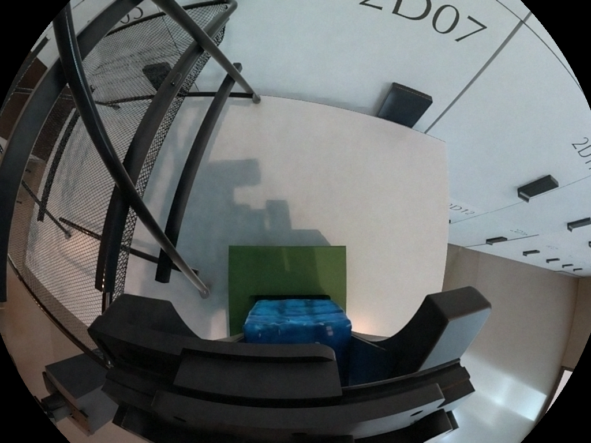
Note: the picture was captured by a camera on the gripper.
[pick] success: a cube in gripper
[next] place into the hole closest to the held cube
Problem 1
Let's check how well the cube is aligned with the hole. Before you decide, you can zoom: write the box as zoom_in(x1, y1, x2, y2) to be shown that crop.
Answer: zoom_in(220, 240, 400, 420)
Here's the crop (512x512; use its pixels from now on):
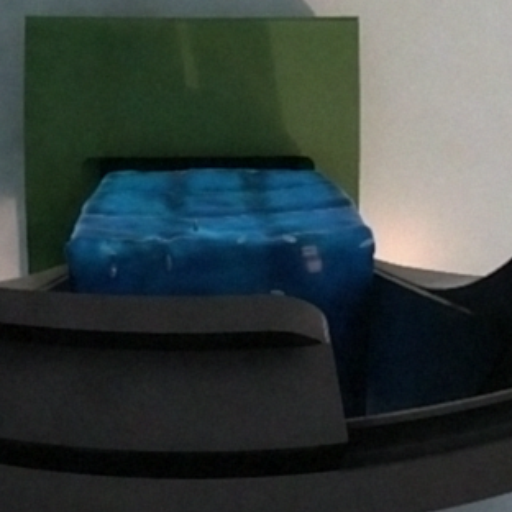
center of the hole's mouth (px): [198, 261]
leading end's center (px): [215, 265]
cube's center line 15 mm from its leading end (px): [216, 284]
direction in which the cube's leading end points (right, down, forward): [-0.02, 0.15, 0.99]
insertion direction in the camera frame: [-0.01, 0.18, 0.98]
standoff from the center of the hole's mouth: 0.34 cm
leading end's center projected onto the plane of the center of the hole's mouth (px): [215, 261]
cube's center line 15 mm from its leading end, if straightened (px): [216, 283]
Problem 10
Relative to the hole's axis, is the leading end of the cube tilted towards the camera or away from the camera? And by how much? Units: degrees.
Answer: 1.6 degrees towards
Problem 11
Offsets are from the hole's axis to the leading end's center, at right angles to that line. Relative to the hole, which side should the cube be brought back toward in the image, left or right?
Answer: Left
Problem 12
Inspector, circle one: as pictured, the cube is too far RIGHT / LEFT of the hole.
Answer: Right
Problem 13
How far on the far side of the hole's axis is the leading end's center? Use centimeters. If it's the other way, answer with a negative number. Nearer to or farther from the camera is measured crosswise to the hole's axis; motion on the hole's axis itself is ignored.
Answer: -0.01
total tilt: 1.6 degrees
